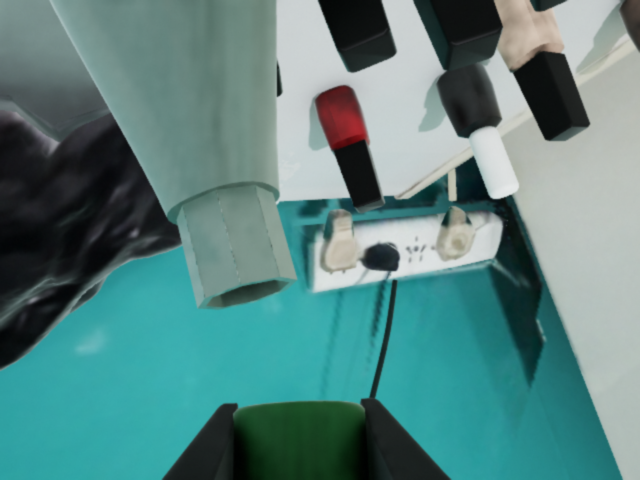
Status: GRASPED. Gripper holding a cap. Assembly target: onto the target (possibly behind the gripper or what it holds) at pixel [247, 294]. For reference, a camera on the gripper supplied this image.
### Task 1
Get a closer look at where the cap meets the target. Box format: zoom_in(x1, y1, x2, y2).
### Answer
zoom_in(150, 180, 450, 480)
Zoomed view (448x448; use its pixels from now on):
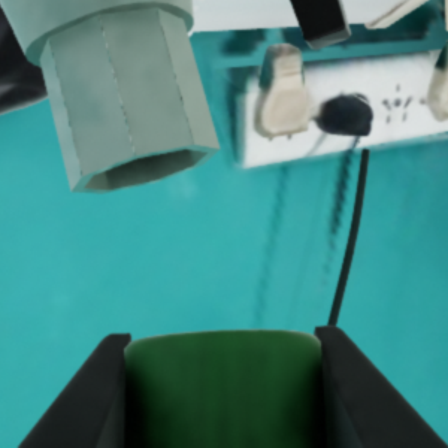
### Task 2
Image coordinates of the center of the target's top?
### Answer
[145, 170]
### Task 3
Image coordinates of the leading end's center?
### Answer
[222, 338]
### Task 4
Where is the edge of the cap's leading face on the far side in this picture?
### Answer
[221, 346]
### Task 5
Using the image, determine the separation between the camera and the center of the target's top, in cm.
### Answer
11.0 cm
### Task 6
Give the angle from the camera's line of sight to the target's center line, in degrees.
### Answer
78
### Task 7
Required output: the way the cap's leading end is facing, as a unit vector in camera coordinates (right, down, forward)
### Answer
[-0.04, -0.94, 0.34]
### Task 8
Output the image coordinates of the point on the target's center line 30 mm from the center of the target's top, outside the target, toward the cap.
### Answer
[213, 431]
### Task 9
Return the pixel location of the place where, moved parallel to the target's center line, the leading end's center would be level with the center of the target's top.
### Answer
[176, 167]
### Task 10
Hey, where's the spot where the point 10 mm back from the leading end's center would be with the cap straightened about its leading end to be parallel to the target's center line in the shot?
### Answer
[245, 426]
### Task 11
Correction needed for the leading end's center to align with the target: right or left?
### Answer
left
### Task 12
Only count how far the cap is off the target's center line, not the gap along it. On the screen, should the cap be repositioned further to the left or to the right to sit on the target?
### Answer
It should be repositioned further to the left.
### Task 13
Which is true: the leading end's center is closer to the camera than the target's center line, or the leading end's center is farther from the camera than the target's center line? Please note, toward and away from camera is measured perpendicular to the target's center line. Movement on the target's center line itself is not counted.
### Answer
farther
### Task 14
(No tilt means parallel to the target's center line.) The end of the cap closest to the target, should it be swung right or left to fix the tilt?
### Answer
It should be swung left.
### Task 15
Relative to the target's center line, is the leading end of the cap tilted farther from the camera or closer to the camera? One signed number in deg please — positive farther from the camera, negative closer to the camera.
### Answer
+4
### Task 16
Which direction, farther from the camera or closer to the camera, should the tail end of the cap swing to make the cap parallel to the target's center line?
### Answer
farther
